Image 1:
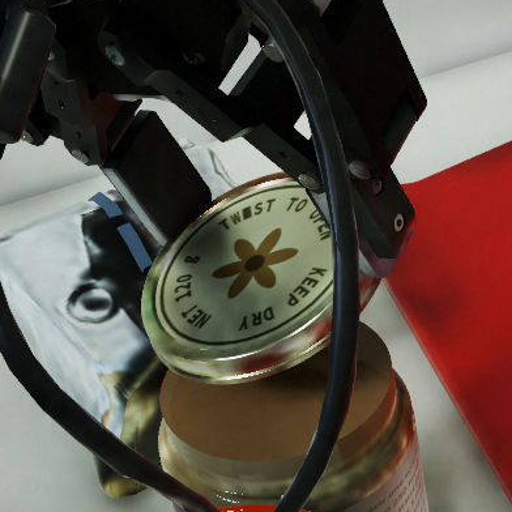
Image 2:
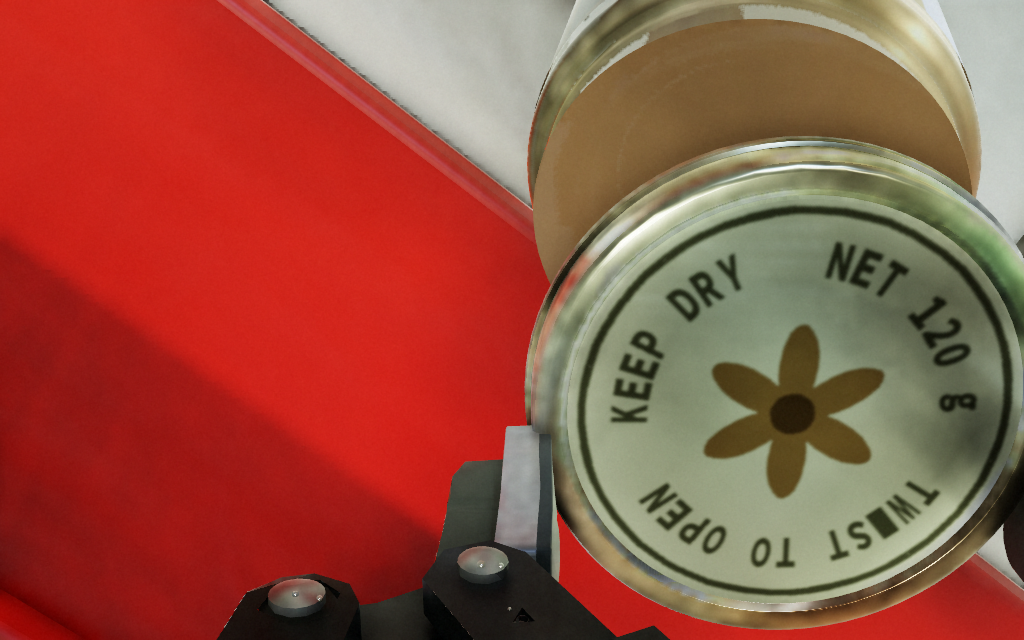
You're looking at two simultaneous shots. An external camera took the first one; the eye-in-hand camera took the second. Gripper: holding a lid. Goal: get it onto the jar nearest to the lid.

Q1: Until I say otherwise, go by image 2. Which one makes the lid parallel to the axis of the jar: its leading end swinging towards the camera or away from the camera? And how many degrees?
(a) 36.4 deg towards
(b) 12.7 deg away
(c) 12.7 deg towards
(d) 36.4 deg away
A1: c
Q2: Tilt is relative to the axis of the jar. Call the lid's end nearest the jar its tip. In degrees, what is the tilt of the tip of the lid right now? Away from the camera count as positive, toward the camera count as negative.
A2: +12.7°
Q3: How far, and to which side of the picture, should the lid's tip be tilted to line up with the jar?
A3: 10.1° to the right
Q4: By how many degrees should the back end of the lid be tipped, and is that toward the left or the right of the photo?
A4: 10.1°, toward the left.
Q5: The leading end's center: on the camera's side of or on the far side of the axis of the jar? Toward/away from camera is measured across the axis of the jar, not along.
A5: far side
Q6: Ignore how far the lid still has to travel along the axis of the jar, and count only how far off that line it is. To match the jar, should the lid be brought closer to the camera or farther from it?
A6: Closer
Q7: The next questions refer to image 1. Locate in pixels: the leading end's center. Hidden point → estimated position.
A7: [266, 282]
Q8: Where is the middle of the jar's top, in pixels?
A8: [274, 381]
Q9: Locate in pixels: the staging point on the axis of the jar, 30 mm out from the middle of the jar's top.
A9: [256, 298]
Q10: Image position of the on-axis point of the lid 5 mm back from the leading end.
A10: [259, 270]
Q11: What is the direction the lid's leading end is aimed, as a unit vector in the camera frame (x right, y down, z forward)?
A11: [0.46, 0.58, 0.67]
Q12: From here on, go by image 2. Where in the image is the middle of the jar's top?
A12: [743, 227]
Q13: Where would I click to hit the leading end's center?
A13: [780, 389]
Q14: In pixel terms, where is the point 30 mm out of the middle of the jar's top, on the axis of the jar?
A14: [741, 337]
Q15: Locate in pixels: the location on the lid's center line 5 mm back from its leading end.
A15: [787, 404]
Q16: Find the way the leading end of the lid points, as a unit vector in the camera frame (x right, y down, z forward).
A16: [0.03, -0.36, 0.93]
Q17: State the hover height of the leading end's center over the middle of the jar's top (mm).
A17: 24 mm
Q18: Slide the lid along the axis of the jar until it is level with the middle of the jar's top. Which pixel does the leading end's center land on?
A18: [778, 297]
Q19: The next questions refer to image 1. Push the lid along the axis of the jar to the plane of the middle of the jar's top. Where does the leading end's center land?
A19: [280, 349]
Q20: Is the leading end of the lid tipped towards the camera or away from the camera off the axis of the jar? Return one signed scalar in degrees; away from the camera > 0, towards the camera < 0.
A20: 4.1
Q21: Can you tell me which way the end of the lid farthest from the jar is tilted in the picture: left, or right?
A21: Left
